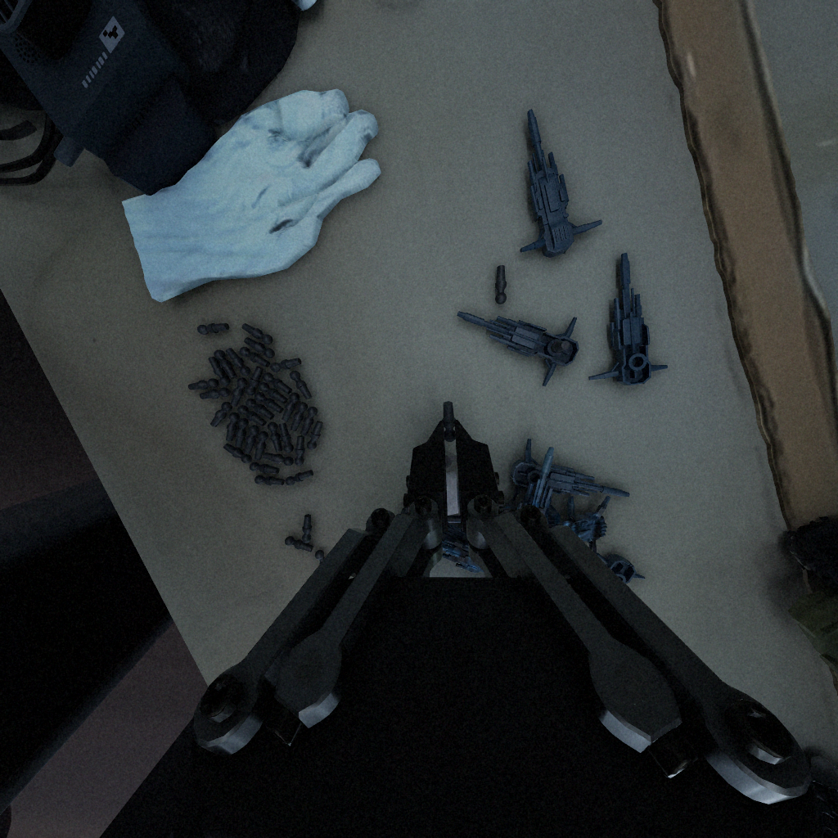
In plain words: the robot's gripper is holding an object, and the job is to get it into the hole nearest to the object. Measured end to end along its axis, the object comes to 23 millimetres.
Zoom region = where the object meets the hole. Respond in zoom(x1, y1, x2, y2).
zoom(370, 370, 490, 490)
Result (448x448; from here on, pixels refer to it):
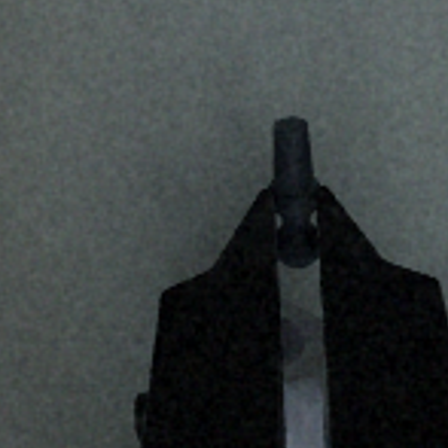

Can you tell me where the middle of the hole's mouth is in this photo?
(263, 342)

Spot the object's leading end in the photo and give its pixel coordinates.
(299, 264)

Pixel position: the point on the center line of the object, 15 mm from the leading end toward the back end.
(293, 175)

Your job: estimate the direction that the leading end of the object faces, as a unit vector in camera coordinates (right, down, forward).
[0.11, 0.87, 0.49]

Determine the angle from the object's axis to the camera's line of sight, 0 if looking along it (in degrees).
55.6

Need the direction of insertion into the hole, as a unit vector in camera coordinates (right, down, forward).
[0.11, 0.86, 0.50]

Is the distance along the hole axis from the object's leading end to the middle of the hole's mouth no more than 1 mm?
No

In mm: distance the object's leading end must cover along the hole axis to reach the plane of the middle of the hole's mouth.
11.5 mm

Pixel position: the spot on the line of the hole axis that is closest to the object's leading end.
(257, 280)

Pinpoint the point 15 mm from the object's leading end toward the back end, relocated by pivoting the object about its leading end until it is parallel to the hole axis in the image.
(293, 176)

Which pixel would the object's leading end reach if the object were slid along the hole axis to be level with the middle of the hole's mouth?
(303, 326)

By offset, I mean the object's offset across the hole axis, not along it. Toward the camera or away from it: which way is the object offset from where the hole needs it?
Away

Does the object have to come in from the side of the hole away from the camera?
Yes

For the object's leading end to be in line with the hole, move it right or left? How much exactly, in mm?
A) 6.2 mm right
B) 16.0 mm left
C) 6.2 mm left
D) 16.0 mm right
C

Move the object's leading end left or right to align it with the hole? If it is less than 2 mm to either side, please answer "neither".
Left
